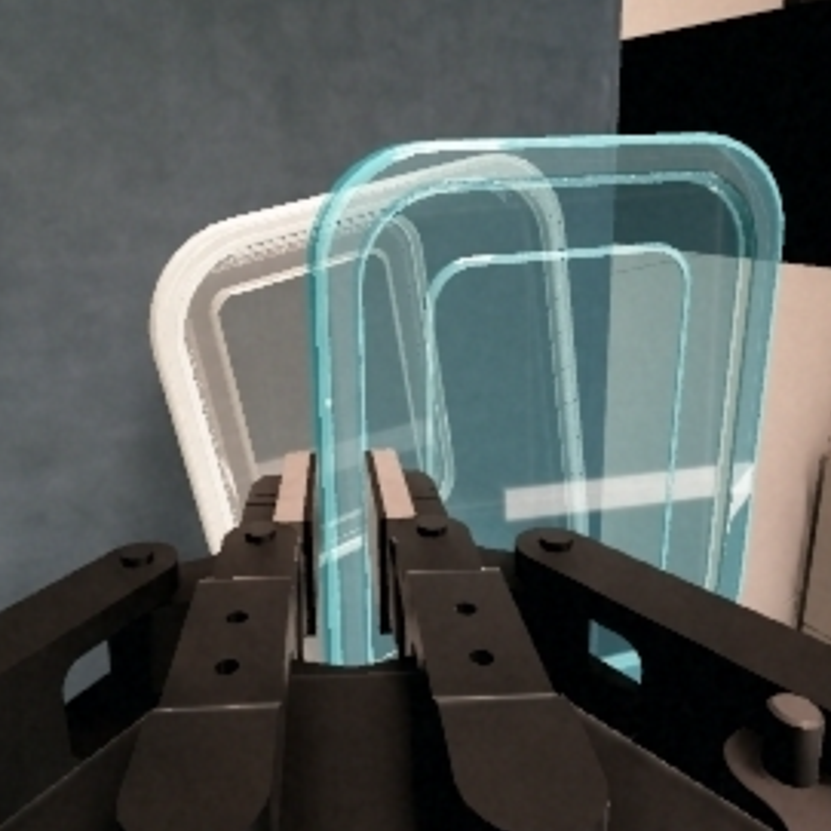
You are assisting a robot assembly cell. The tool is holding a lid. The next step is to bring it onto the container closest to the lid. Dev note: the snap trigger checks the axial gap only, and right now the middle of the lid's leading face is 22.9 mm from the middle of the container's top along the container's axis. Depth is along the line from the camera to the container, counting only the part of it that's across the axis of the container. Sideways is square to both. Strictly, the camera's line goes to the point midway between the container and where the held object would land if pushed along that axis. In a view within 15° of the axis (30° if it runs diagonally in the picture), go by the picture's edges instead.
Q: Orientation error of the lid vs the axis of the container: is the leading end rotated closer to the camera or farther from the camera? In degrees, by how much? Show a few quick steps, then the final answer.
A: Leading end at (544,442)
10 mm back along its center line: (567,457)
If it were straight, that would be at (573,456)
The difference has a component of 4.6 px closer to the camera
At about 2.9 px/mm, that's 4.6 / 2.9 = 1.6 mm
Its rear end leans asin(1.6 / 10) = 9° that way, so its leading end points farther from the camera
Answer: 9° farther

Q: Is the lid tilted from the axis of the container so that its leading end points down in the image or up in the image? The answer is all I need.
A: up

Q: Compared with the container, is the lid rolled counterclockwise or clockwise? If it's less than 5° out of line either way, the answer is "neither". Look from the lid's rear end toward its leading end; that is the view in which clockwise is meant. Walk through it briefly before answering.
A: Across its leading end, its midline runs from (534,691) to (556,137)
Matched to the container, that would run from (574,678) to (505,144)
So it's rolled about 10° clockwise
Answer: clockwise

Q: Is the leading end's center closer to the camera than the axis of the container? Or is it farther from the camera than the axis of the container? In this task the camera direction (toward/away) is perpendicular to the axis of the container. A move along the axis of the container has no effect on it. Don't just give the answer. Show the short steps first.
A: Leading end at (544,442), container at (416,456)
Gap along the axis ≈ 22.9 mm
Pushed straight on, it lands at (486,415)
Its miss has a component of 42.0 px farther from the camera
Scale that way ≈ 2.82 px/mm
Offset = 42.0 / 2.82 = 14.9 mm
Answer: farther
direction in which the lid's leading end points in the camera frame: [-0.27, -0.23, 0.93]
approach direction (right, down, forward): [-0.45, -0.22, 0.87]
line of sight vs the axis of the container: 40°
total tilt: 11°
